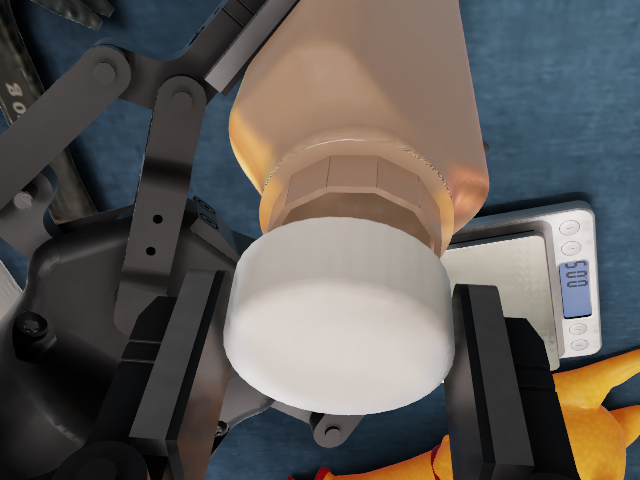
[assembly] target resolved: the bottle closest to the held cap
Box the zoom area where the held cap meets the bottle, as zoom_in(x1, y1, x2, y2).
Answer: zoom_in(200, 100, 500, 400)
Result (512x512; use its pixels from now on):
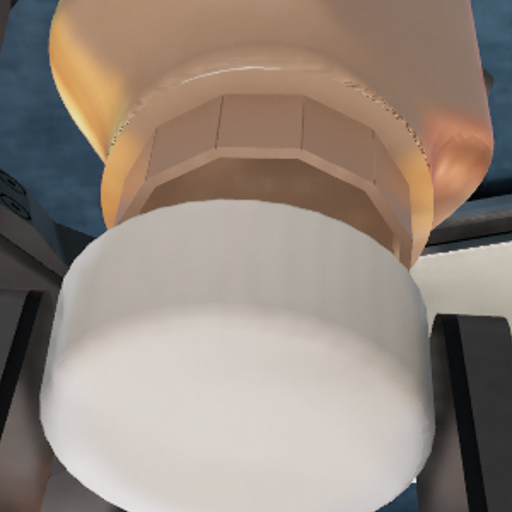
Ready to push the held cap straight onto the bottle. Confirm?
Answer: Not yet. Swing the held cap's tail end 7° towards the camera, pivoting on its leading end. Shift the held cap 1.6 mm right. Then guide it straight on.
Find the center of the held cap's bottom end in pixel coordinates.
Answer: x=242, y=326
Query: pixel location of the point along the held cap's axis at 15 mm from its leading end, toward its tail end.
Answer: x=234, y=442
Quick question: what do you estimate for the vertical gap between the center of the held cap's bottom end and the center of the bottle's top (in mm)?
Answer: 9.7 mm
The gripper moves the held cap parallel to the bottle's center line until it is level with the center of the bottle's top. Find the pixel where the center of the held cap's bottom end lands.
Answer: x=247, y=267
